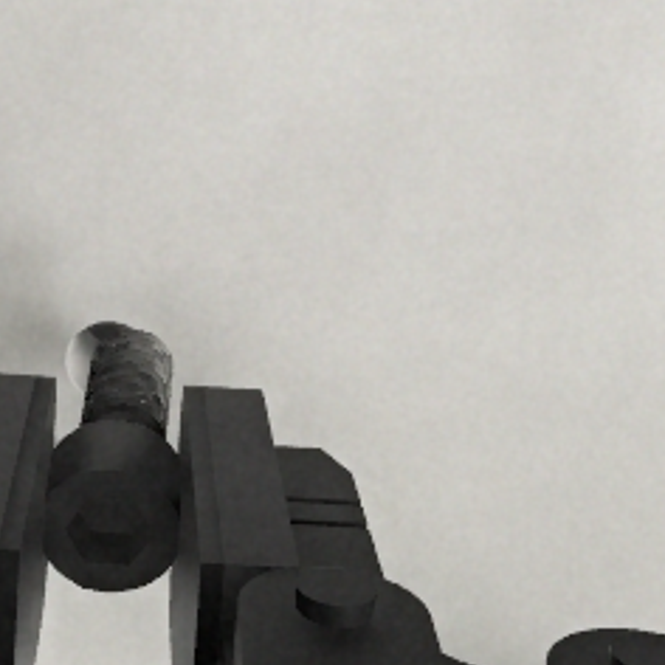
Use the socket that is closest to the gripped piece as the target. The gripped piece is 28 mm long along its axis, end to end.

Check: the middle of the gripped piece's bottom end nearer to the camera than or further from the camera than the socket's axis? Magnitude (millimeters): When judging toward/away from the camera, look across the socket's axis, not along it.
6.3 mm nearer

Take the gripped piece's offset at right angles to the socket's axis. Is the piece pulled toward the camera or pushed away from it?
pulled

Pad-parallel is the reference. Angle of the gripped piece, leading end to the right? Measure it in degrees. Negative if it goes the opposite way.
3

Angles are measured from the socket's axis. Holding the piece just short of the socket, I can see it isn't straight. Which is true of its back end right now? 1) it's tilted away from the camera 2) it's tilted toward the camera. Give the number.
1

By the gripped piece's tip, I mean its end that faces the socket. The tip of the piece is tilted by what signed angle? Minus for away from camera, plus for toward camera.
+5°

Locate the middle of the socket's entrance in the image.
(109, 362)

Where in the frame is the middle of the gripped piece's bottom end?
(132, 363)

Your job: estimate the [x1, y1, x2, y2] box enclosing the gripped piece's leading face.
[92, 328, 173, 399]

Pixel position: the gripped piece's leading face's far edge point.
(125, 398)

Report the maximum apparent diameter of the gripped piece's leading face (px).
82

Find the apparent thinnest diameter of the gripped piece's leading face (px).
71

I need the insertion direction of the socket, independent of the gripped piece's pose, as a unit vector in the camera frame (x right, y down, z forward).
[0.10, -0.28, 0.95]

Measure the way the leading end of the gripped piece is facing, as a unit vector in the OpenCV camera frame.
[0.09, -0.36, 0.93]

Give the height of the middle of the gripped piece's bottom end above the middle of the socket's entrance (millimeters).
12.6

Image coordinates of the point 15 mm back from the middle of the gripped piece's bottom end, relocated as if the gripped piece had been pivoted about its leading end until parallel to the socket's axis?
(119, 435)

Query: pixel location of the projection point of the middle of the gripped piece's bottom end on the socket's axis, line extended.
(98, 416)

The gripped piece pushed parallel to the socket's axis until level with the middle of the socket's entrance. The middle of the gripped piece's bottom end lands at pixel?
(141, 312)

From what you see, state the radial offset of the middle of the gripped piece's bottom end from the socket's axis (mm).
6.8
